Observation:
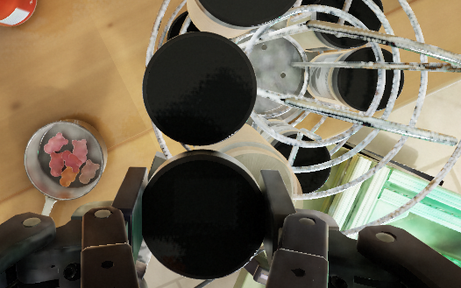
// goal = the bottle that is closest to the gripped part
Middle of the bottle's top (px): x=247, y=192

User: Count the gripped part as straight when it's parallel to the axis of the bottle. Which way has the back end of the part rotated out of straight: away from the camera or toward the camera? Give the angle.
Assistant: Toward the camera, 3.2°
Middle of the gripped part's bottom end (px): x=202, y=208
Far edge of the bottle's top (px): x=261, y=232
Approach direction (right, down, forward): [0.03, -0.11, 0.99]
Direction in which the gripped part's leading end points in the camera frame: [0.10, -0.07, 0.99]

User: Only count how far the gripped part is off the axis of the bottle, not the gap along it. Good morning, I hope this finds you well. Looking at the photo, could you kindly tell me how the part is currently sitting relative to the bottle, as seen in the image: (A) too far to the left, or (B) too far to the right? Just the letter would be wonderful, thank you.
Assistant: A

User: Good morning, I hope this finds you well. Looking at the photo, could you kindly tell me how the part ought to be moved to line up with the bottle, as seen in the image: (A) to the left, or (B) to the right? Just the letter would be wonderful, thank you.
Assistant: B
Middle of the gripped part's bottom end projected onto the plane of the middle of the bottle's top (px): x=199, y=190

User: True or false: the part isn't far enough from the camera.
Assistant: True
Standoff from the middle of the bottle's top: 23 mm
